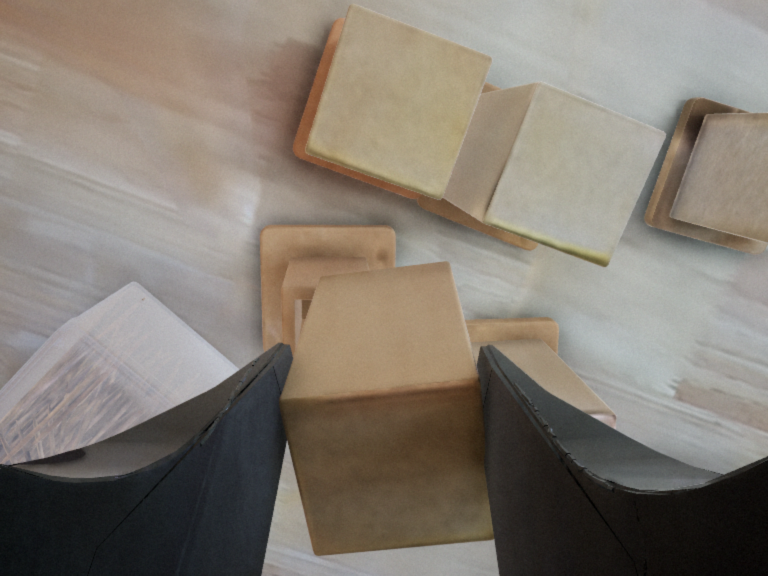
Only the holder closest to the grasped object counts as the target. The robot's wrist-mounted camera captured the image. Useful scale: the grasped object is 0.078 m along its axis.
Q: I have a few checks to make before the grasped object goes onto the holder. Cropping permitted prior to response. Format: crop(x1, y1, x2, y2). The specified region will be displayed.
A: crop(220, 170, 600, 550)
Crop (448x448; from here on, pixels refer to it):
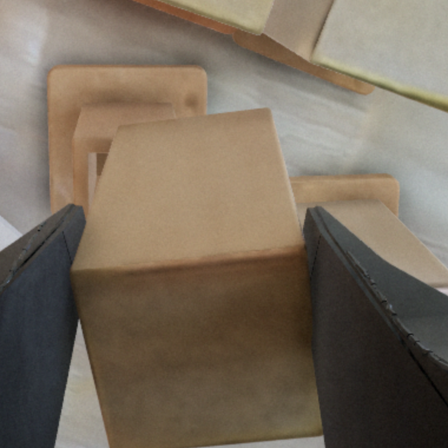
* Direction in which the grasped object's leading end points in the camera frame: [0.01, -0.35, 0.94]
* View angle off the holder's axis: 18°
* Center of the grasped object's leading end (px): [203, 187]

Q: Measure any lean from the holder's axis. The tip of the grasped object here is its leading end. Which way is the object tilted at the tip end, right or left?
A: Right
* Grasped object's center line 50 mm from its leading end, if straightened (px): [225, 257]
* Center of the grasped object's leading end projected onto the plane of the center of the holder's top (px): [201, 178]
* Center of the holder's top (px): [127, 189]

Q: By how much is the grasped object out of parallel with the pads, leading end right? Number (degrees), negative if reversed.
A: -1

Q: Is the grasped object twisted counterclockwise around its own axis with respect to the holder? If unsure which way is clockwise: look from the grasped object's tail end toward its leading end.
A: Yes

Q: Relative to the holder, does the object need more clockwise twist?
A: Yes.
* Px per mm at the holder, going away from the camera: 3.3

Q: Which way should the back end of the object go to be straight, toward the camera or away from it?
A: Toward the camera, by 5°.

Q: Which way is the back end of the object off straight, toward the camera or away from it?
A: Away from the camera, by 5°.
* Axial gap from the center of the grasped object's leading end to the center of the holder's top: 8.2 mm
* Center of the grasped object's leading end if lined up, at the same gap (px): [127, 198]
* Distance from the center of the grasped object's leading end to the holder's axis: 21.4 mm
